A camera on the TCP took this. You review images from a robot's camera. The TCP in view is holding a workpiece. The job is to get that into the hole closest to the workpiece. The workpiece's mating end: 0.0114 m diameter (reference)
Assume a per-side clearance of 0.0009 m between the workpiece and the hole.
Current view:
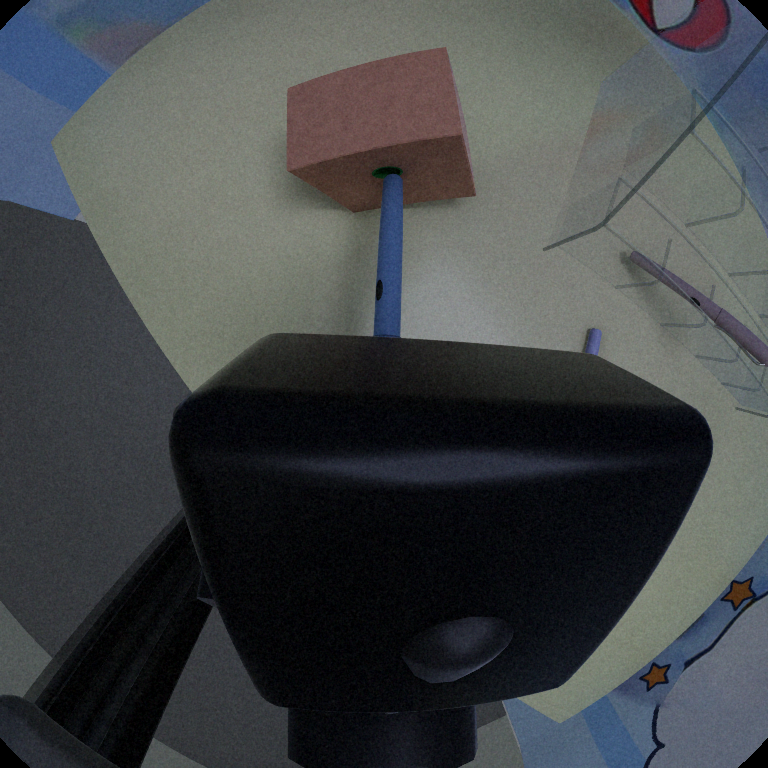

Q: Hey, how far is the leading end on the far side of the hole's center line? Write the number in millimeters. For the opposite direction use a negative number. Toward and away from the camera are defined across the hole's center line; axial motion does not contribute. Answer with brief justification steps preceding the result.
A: Leading end at (393, 177), hole at (387, 172)
Gap along the axis ≈ 2.4 mm
Pushed straight in, it lands at (392, 173)
Its miss has a component of 1.5 px farther from the camera
Scale that way ≈ 0.76 px/mm
Offset = 1.5 / 0.76 = 2.0 mm
Final answer: 2.0
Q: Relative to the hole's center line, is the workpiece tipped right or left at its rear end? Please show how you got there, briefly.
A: Leading end at (393, 177)
50 mm back along its center line: (389, 264)
If it were straight, that would be at (400, 270)
The difference has a component of 10.4 px left
At about 2.08 px/mm, that's 10.4 / 2.08 = 5.0 mm
Its rear end leans asin(5.0 / 50) = 6° that way, so its leading end points right
Final answer: Left
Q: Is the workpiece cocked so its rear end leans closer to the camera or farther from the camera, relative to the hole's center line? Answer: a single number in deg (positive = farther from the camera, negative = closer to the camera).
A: -12
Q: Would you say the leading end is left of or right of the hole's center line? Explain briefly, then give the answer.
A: Leading end at (393, 177), hole at (387, 172)
Gap along the axis ≈ 2.4 mm
Pushed straight in, it lands at (392, 173)
Its miss has a component of 5.3 px right
Scale that way ≈ 1.96 px/mm
Offset = 5.3 / 1.96 = 2.7 mm
Final answer: Right
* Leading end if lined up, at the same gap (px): (387, 176)
